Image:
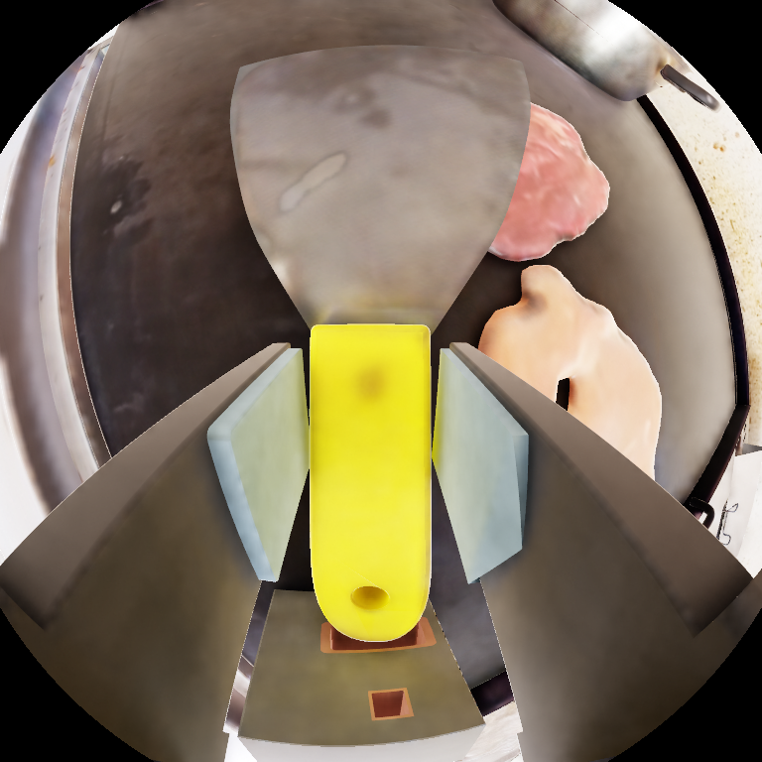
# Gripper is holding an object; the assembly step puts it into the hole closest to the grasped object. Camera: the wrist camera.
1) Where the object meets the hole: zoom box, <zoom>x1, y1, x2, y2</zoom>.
<zoom>100, 260, 540, 700</zoom>
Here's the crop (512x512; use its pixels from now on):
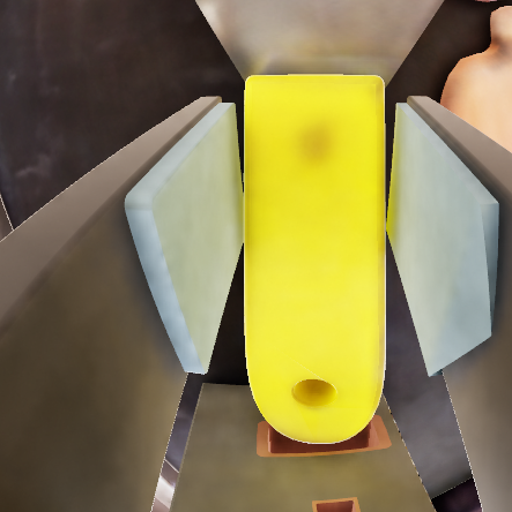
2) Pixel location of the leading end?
(317, 430)
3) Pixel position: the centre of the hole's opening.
(322, 436)
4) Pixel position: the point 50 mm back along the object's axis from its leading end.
(316, 302)
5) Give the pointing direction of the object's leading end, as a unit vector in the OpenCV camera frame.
[-0.01, 0.99, 0.13]
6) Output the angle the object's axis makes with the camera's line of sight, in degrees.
36 degrees
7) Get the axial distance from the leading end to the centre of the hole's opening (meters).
0.0044 m
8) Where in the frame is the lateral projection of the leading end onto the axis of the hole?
(323, 428)
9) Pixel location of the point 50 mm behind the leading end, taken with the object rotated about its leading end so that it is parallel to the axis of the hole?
(319, 290)
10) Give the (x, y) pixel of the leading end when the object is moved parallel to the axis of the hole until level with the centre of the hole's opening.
(317, 438)
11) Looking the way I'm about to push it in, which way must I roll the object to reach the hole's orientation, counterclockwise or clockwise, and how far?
Counterclockwise, 10°.
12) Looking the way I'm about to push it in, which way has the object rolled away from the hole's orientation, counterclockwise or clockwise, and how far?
Clockwise, 10°.
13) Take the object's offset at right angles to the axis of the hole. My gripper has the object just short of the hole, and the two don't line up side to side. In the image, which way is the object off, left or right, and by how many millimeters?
Left, 1.6 mm
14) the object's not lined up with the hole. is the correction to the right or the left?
to the right
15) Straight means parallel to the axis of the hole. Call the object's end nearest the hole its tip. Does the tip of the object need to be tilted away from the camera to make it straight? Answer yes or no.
no
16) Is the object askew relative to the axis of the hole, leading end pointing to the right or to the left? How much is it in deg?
right, 1 degree
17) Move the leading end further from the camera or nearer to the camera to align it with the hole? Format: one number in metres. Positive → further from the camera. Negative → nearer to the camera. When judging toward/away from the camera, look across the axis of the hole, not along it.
+0.0009
